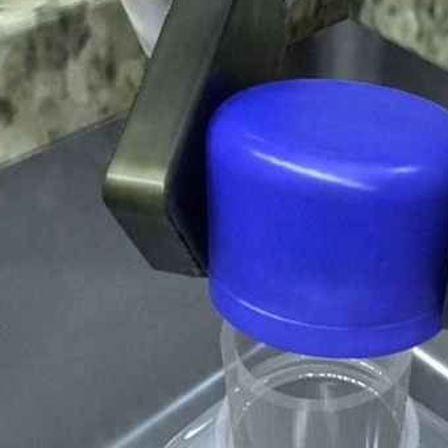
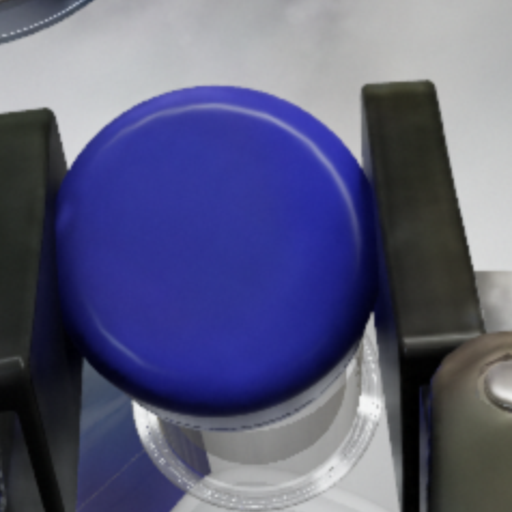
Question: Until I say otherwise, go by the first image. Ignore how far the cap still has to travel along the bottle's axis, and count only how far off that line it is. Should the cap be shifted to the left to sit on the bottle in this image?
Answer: Yes

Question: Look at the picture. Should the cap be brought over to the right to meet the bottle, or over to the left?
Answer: left

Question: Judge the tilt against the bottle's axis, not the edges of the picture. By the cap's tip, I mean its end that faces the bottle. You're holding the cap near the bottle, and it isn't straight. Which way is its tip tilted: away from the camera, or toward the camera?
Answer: toward

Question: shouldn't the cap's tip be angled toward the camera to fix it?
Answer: no

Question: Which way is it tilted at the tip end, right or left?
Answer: left

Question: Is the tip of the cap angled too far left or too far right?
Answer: Too far left
